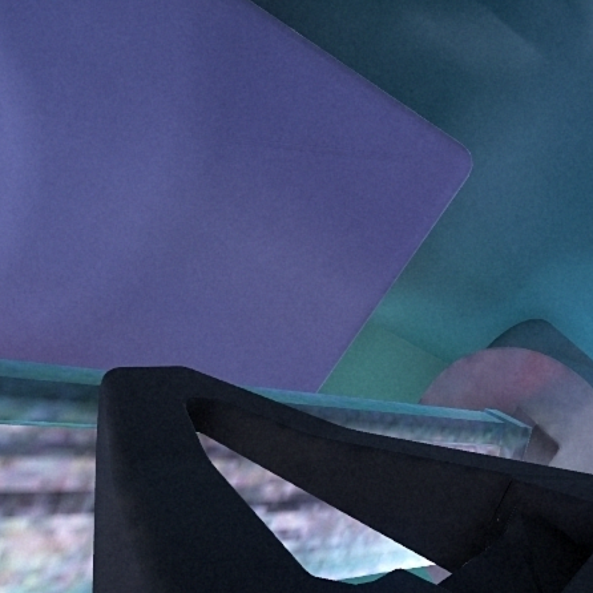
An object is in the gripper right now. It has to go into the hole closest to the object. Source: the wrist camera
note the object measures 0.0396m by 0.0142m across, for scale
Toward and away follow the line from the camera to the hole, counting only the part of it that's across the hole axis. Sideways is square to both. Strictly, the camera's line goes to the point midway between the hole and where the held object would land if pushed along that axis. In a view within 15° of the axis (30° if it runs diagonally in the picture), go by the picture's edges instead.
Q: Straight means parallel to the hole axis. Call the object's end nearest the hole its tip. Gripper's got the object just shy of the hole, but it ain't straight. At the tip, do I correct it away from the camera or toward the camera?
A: Away
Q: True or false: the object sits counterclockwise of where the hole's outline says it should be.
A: True.
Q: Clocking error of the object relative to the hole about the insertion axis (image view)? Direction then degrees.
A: CCW 18 deg
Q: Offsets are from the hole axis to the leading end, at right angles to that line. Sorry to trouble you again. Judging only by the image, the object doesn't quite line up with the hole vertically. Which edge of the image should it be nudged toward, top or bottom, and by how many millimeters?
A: Top, 0.7 mm
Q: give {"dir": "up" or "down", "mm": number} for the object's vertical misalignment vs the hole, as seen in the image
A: {"dir": "down", "mm": 0.7}
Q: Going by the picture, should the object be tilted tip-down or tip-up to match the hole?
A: tip-up
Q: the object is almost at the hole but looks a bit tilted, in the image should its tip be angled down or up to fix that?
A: its tip should be angled up.
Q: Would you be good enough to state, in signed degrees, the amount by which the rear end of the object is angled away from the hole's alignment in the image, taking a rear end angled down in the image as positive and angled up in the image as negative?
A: -2°
